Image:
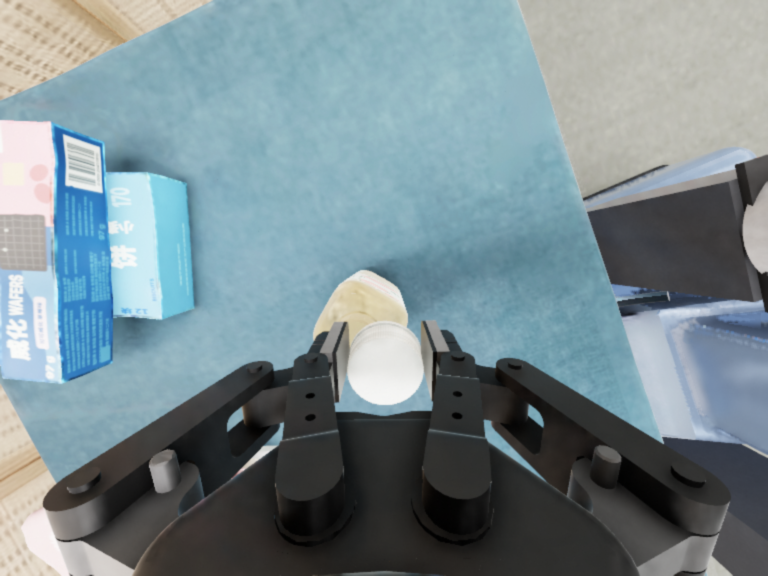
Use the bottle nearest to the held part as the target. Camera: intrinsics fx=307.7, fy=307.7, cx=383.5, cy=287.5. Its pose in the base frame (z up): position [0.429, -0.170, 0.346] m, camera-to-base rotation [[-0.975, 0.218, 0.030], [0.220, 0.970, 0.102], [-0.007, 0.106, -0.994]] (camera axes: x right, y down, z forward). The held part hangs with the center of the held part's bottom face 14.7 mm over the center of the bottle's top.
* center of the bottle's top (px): (354, 346)
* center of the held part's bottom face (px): (385, 354)
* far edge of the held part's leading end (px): (378, 385)
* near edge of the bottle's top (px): (358, 319)
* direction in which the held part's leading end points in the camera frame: [0.00, -0.25, 0.97]
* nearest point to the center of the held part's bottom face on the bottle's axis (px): (351, 354)
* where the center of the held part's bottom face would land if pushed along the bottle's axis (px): (385, 346)

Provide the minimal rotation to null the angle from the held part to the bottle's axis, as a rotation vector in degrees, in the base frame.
[8, -2, 0]

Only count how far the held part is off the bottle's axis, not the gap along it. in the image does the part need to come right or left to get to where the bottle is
left

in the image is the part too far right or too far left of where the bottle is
too far right

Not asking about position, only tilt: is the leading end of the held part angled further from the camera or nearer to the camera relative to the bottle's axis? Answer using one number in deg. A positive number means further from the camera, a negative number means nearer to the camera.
-8.1

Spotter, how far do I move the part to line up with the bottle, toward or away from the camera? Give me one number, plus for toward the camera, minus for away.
-3.3 mm

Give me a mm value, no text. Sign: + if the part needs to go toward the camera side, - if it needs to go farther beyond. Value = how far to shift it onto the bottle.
-3.3

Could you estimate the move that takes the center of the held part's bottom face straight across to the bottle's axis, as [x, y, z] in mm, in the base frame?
[17.6, -3.9, 0.0]

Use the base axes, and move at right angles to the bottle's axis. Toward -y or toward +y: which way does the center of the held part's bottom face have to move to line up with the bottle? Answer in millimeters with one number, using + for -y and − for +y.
3.9

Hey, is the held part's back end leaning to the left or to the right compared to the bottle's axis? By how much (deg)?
1.8° right

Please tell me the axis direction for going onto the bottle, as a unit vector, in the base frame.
[0.00, 0.00, -1.00]
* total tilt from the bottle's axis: 8.3°
